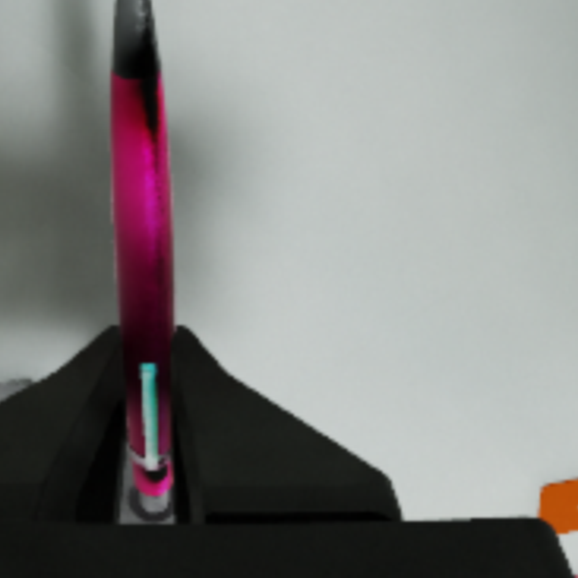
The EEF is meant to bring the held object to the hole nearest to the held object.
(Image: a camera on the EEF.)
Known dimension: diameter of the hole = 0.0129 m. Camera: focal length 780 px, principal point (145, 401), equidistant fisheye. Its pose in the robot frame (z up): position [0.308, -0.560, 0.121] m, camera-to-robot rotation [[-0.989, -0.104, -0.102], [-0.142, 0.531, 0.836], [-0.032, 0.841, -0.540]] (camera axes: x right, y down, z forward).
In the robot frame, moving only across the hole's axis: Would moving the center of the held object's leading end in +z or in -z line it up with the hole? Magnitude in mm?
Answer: -z, 1.5 mm
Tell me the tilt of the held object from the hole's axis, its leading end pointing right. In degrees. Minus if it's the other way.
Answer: 9
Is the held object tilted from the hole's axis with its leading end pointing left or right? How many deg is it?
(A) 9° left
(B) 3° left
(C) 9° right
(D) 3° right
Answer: C
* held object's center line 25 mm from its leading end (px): (152, 455)
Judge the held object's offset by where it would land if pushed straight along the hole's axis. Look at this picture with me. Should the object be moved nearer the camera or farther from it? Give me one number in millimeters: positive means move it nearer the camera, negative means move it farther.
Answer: -1.4 mm
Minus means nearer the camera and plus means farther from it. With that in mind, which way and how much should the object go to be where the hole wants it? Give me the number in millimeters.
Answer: +1.4 mm
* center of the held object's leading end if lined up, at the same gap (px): (154, 495)
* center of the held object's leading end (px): (154, 501)
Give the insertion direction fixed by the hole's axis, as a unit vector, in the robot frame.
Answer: [0.00, 1.00, 0.00]
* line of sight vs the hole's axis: 27°
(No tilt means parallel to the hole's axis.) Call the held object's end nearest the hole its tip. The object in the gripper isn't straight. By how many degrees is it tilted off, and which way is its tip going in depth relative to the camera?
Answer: 4°, tip away from the camera
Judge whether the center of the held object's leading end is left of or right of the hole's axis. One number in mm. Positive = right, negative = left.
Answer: 0.5
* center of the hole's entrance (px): (152, 499)
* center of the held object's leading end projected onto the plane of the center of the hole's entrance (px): (152, 504)
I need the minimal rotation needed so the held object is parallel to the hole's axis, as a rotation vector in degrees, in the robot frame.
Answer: [1, 0, -10]
